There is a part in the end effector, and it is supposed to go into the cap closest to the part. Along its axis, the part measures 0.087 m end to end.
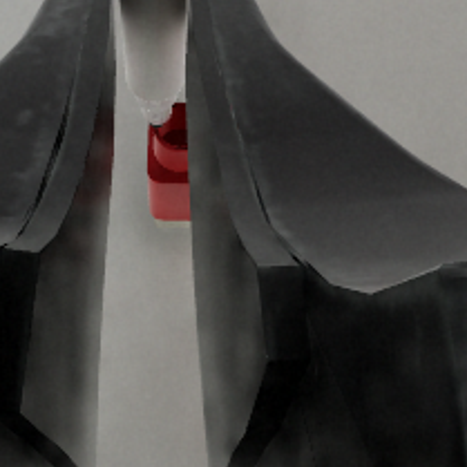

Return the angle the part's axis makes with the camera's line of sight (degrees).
27°

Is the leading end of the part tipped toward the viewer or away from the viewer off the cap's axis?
Toward

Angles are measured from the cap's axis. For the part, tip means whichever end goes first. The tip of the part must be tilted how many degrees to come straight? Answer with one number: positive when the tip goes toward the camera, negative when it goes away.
-5°

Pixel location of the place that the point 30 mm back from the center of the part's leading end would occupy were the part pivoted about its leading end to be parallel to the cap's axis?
(156, 42)

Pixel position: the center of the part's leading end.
(157, 122)

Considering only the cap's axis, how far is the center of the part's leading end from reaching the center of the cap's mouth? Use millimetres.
1 mm

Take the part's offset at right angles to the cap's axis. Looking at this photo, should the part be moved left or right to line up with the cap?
It should be moved right.

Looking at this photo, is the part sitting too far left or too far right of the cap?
It's sitting too far left.

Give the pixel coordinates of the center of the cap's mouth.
(180, 126)

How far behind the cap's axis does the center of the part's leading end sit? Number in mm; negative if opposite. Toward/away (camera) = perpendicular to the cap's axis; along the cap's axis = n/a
0

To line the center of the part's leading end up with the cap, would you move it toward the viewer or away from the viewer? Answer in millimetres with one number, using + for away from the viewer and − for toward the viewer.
0

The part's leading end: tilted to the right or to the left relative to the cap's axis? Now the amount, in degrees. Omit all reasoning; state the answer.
Right, 1°

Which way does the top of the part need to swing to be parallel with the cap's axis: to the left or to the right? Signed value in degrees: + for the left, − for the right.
-1

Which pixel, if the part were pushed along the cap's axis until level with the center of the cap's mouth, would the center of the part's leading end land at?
(157, 124)

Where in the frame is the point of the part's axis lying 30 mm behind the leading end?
(153, 26)
